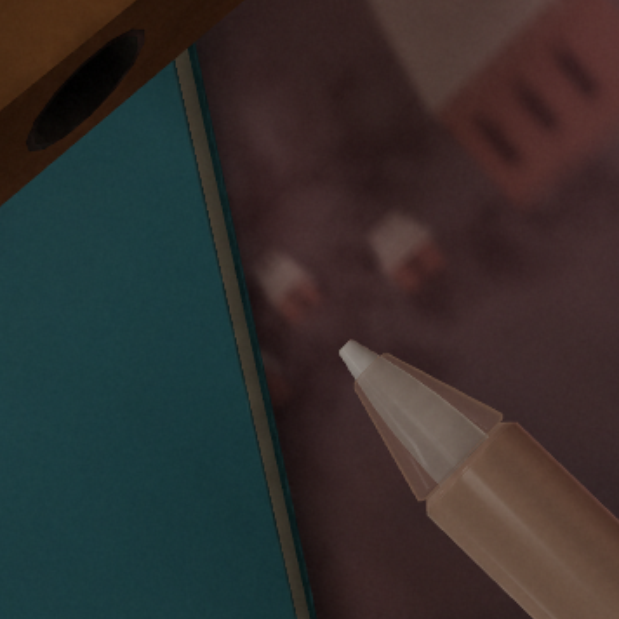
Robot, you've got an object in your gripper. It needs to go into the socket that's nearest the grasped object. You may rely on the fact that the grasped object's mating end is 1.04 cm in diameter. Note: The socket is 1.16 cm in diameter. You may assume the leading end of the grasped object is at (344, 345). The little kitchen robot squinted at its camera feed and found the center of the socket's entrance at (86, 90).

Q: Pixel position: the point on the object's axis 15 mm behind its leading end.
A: (478, 474)
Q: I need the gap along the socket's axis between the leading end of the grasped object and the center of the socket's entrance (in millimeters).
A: 28.5
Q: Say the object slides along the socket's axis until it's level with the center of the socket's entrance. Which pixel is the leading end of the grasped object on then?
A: (90, 99)
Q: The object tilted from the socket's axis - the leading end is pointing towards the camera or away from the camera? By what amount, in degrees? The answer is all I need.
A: 6° away
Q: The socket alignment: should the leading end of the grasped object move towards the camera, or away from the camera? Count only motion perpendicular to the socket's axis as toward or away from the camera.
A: towards
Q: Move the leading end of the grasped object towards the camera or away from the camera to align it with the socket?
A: towards
